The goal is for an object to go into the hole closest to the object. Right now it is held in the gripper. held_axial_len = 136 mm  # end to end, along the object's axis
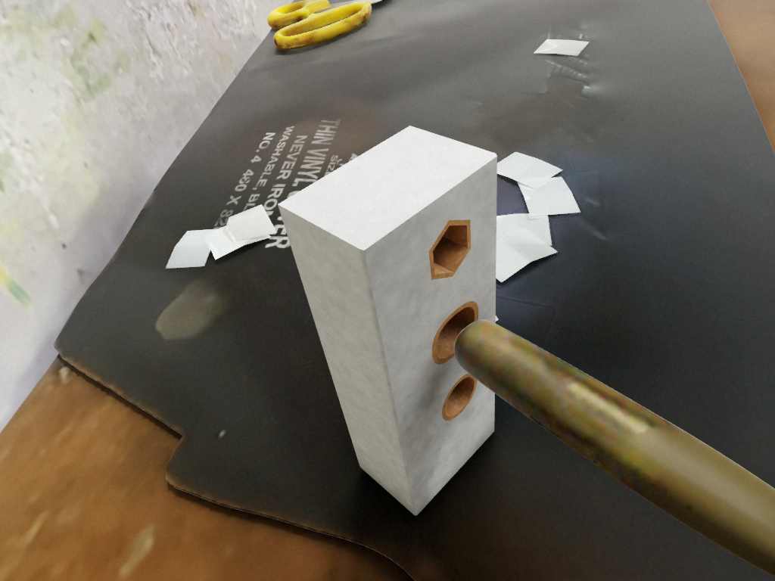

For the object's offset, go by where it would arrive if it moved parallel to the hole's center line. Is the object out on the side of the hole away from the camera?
No

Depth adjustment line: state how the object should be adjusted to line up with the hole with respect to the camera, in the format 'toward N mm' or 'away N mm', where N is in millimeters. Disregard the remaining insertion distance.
away 1.8 mm

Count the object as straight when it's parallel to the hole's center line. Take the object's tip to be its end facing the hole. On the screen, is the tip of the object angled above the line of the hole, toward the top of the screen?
Yes

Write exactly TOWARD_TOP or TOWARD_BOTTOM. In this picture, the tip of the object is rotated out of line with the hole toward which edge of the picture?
TOWARD_TOP

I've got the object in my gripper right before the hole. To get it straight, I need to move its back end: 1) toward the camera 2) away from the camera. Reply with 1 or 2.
2

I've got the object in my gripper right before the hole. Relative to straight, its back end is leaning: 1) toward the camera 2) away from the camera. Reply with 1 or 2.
1
